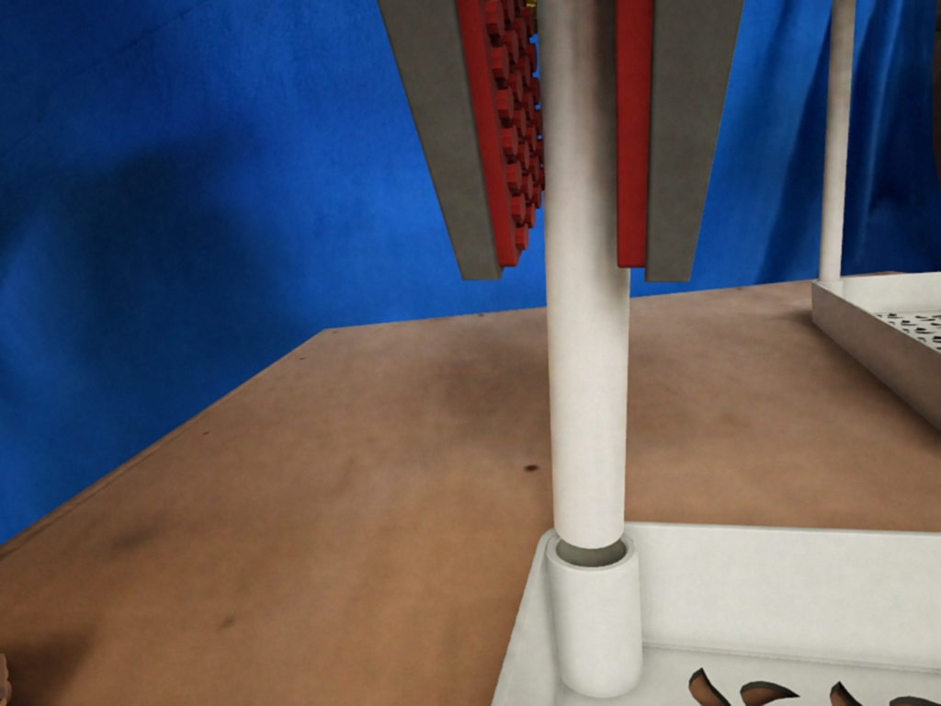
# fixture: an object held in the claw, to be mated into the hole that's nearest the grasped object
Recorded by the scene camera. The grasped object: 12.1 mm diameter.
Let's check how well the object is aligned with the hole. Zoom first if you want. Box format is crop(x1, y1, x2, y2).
crop(450, 330, 790, 670)
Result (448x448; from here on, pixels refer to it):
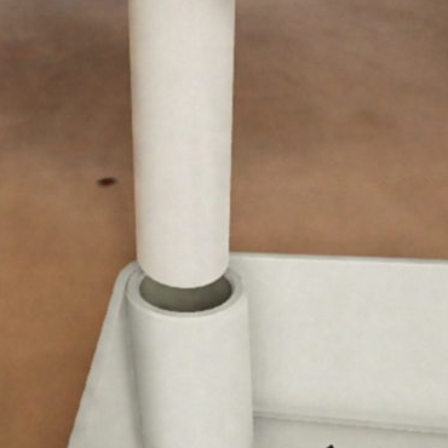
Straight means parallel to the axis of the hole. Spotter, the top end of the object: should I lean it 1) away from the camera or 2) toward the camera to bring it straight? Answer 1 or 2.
1
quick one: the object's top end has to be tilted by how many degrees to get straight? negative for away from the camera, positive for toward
-11.2°
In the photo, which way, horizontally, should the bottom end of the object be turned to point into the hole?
Right
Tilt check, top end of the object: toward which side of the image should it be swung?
Left
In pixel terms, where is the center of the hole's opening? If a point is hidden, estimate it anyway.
(184, 285)
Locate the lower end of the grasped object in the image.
(182, 257)
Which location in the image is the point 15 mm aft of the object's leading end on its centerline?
(181, 164)
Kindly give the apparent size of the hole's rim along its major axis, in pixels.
92 px
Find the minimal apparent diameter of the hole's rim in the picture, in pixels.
48 px
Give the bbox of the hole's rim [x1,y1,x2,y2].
[139, 262, 231, 310]
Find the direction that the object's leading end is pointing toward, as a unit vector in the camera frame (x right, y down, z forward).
[0.08, 0.91, 0.40]
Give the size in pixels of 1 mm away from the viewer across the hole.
4.0
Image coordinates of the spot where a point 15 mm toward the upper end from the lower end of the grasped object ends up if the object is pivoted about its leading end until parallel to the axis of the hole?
(174, 154)
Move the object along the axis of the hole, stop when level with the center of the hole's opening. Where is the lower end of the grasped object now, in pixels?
(183, 283)
